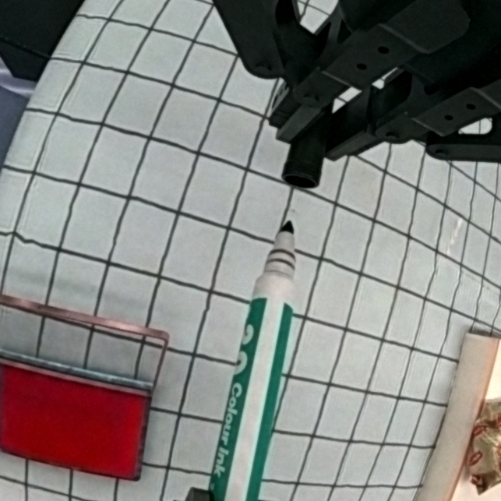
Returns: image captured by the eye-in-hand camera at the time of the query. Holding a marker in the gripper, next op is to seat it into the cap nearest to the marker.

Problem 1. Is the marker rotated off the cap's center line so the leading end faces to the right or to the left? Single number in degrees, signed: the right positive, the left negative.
-1

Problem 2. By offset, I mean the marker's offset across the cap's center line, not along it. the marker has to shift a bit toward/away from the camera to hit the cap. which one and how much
toward, 7 mm

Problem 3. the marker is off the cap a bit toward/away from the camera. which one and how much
away, 7 mm

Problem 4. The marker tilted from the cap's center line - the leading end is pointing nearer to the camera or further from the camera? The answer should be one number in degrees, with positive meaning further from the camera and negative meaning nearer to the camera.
24

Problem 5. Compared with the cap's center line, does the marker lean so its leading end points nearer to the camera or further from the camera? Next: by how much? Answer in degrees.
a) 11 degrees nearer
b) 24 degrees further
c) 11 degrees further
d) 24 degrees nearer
b
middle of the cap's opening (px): (299, 181)
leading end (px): (289, 221)
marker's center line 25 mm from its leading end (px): (279, 271)
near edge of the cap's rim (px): (301, 176)
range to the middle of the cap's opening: 15.2 cm
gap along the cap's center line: 16 mm
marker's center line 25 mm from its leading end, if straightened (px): (276, 278)
